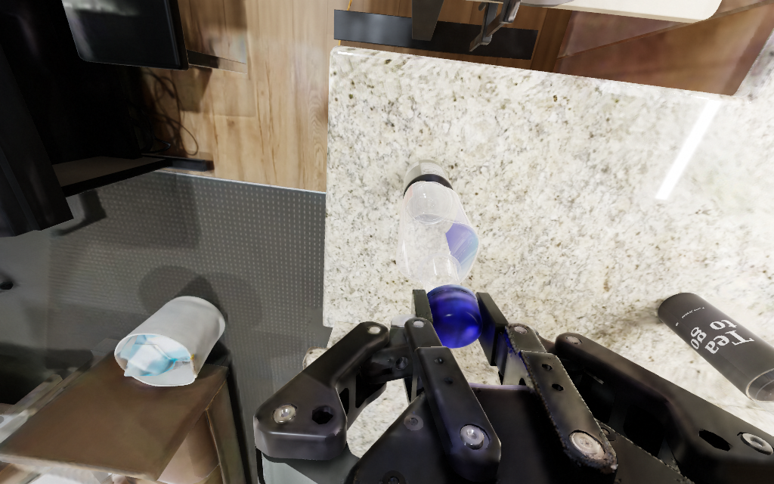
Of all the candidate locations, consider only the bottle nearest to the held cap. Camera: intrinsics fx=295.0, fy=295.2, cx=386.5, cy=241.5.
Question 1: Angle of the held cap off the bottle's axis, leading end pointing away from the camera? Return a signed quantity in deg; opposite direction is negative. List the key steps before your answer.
If it were straight, the held cap would be seen about 38° from end-on
It's seen about 47° from end-on
Its rear end leans 47 - 38 = 9° farther from the camera, so its leading end points closer to the camera
Answer: -9
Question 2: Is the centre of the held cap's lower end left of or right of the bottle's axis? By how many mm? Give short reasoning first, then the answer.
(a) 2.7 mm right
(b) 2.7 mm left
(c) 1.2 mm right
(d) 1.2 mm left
Leading end at x=449, y=304, bottle at x=441, y=287
Gap along the axis ≈ 34.1 mm
Pushed straight on, it lands at x=443, y=272
Its miss has a component of 4.0 px right
Scale that way ≈ 1.5 px/mm
Offset = 4.0 / 1.5 = 2.7 mm
Answer: a
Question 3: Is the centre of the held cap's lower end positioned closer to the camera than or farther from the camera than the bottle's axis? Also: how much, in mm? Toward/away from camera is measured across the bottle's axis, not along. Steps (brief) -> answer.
Leading end at x=449, y=304, bottle at x=441, y=287
Gap along the axis ≈ 34.1 mm
Pushed straight on, it lands at x=443, y=272
Its miss has a component of 15.5 px closer to the camera
Scale that way ≈ 1.25 px/mm
Offset = 15.5 / 1.25 = 12.4 mm
Answer: closer, 12.4 mm
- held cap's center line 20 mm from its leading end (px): x=454, y=333
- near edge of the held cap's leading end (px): x=445, y=284
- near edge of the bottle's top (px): x=439, y=272
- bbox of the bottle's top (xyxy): [423, 272, 460, 302]
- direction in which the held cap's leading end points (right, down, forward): [0.04, -0.57, 0.82]
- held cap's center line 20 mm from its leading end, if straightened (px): x=453, y=329
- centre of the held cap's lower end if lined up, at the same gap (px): x=447, y=321
